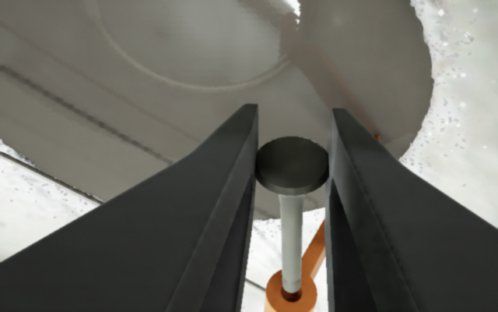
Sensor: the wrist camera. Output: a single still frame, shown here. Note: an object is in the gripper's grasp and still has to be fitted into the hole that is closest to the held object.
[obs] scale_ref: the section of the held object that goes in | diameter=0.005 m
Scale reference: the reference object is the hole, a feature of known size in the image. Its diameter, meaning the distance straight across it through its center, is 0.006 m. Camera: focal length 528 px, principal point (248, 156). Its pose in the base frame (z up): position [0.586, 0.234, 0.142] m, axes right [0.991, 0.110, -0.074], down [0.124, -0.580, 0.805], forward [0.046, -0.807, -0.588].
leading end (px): (291, 284)
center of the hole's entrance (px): (291, 291)
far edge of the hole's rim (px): (293, 281)
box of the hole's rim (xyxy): [280, 281, 302, 302]
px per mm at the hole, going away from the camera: 3.4
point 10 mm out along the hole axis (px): (294, 277)
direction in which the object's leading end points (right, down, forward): [0.06, 0.67, 0.74]
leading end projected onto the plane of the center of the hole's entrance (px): (290, 293)

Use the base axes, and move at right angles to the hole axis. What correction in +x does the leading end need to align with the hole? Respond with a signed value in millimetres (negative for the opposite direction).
0.4

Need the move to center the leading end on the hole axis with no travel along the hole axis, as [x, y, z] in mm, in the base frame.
[0.4, 0.0, -0.5]

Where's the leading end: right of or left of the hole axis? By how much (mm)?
left, 0.3 mm

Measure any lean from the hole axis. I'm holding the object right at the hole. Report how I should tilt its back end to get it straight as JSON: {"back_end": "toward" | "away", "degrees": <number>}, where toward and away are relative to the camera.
{"back_end": "toward", "degrees": 5}

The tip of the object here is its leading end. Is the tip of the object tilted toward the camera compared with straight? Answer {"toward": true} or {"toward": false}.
{"toward": true}

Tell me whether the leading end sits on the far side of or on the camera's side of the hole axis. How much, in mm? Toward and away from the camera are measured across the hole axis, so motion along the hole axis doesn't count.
camera's side, 0.5 mm

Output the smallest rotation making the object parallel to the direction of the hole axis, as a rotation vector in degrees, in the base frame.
[6, 1, -4]

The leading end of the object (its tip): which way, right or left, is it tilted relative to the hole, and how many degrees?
Right, 5°

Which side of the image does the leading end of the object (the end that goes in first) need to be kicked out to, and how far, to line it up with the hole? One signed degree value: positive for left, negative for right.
5°
